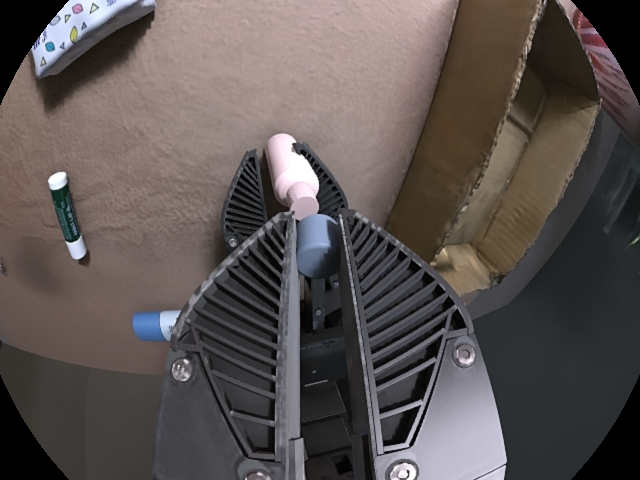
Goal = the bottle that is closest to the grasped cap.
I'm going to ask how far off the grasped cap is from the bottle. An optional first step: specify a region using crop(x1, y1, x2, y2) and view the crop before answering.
crop(230, 130, 370, 270)
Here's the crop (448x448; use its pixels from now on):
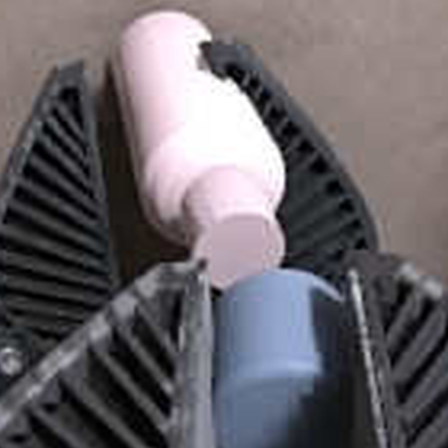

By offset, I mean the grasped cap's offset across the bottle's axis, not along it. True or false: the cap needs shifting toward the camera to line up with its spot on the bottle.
False

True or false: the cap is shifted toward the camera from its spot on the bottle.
True

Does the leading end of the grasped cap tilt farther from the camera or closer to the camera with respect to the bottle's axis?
farther

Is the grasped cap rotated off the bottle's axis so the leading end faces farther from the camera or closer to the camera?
farther

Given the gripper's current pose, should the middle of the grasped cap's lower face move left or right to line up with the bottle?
left

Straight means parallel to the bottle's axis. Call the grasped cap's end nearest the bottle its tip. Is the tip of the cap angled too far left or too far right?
Too far right
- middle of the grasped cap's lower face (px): (279, 323)
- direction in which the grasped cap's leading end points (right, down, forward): [-0.04, -0.66, 0.75]
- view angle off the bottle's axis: 37 degrees
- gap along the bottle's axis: 16.2 mm
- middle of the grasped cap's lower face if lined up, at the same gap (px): (272, 338)
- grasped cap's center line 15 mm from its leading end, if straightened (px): (320, 427)
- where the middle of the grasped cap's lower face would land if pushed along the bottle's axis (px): (245, 239)
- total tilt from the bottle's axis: 13 degrees
